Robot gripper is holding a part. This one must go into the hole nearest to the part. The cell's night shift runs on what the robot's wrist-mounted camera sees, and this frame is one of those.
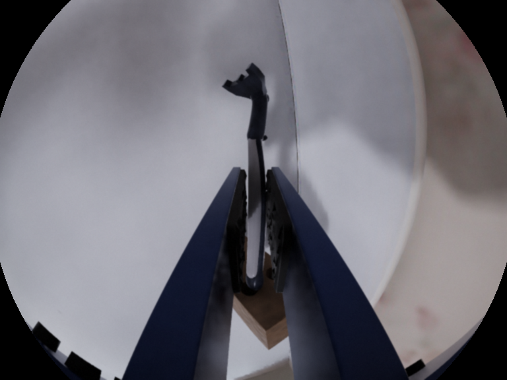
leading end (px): [254, 286]
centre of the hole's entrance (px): [249, 288]
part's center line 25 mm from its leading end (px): [255, 249]
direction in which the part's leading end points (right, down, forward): [0.00, 0.99, 0.13]
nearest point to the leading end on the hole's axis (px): [248, 286]
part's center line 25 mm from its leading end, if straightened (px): [249, 255]
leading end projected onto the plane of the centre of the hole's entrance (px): [255, 288]

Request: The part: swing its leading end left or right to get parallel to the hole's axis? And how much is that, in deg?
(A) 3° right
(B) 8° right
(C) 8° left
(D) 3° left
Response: B

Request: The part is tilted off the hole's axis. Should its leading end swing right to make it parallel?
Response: yes

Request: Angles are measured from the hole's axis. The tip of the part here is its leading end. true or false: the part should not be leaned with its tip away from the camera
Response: false

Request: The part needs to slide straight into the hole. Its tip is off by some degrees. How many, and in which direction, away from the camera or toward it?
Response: 12 degrees, toward the camera.
